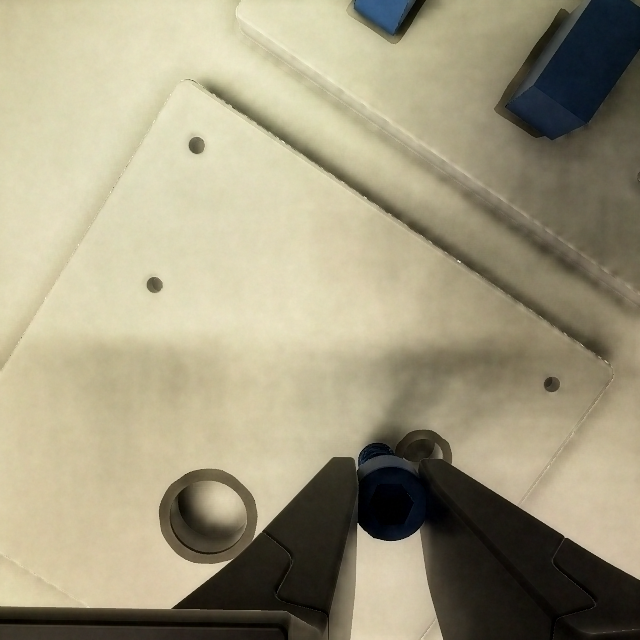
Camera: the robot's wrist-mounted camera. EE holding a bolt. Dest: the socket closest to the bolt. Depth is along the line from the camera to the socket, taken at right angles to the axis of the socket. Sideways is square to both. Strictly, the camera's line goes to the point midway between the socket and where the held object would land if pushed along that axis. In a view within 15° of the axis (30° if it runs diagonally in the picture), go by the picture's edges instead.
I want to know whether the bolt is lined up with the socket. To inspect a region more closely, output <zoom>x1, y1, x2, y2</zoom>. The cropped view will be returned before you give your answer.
<zoom>260, 380, 460, 580</zoom>
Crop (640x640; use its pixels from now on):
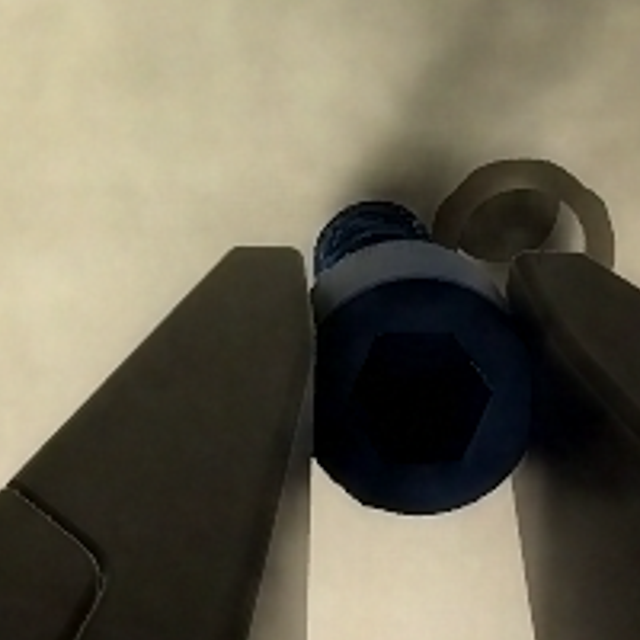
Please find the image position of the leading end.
(373, 259)
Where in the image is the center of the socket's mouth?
(522, 251)
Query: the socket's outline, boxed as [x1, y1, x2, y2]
[458, 188, 586, 312]
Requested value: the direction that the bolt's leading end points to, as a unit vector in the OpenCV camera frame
[0.01, -0.02, 1.00]
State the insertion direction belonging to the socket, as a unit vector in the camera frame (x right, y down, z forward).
[0.00, -0.12, 0.99]
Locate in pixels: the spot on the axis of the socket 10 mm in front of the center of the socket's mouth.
(549, 306)
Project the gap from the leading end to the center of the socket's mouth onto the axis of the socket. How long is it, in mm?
2.3 mm
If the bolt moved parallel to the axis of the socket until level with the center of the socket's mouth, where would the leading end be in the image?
(370, 247)
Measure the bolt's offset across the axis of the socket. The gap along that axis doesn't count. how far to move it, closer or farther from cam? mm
farther, 4.0 mm
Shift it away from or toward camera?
Away
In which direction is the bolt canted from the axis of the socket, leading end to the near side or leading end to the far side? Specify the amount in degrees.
Far side, 5°
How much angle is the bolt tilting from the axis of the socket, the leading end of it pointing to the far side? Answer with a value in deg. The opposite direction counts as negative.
5
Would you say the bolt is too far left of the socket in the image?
Yes
